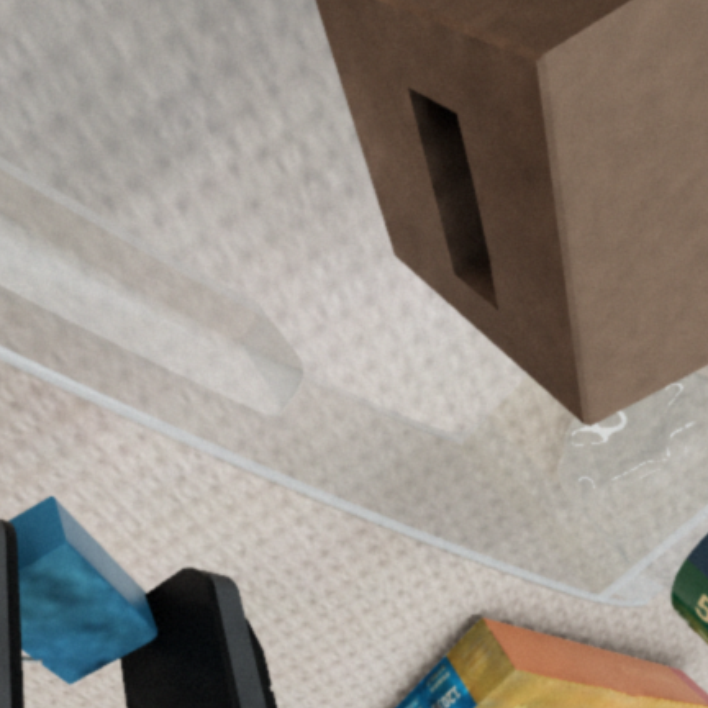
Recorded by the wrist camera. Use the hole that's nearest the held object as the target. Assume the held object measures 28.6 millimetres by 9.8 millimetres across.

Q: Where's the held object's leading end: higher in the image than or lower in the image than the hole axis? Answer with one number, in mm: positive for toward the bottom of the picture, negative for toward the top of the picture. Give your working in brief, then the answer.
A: Leading end at (110, 569), hole at (456, 205)
Gap along the axis ≈ 65.7 mm
Pushed straight in, it lands at (544, 330)
Its miss has a component of 151.7 px toward the bottom of the picture
Scale that way ≈ 7.57 px/mm
Offset = 151.7 / 7.57 = 20.0 mm
Answer: 20.0
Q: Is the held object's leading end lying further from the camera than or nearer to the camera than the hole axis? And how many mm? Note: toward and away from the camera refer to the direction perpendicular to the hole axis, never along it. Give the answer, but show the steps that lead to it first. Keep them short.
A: Leading end at (110, 569), hole at (456, 205)
Gap along the axis ≈ 65.7 mm
Pushed straight in, it lands at (544, 330)
Its miss has a component of 14.5 px nearer to the camera
Scale that way ≈ 2.86 px/mm
Offset = 14.5 / 2.86 = 5.1 mm
Answer: 5.1 mm nearer
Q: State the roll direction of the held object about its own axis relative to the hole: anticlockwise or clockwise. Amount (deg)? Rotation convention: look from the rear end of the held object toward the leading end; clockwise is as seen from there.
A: 4° clockwise
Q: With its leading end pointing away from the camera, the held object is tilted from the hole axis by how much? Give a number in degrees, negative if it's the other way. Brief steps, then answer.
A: If it were straight, the held object would be seen about 104° from end-on
It's seen about 104° from end-on
Its rear end leans 104 - 104 = 0°
Answer: 0
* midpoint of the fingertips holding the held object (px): (75, 611)
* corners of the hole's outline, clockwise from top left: (407, 86), (459, 114), (500, 312), (454, 274)
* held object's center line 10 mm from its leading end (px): (52, 601)
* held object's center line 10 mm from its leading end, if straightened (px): (52, 601)
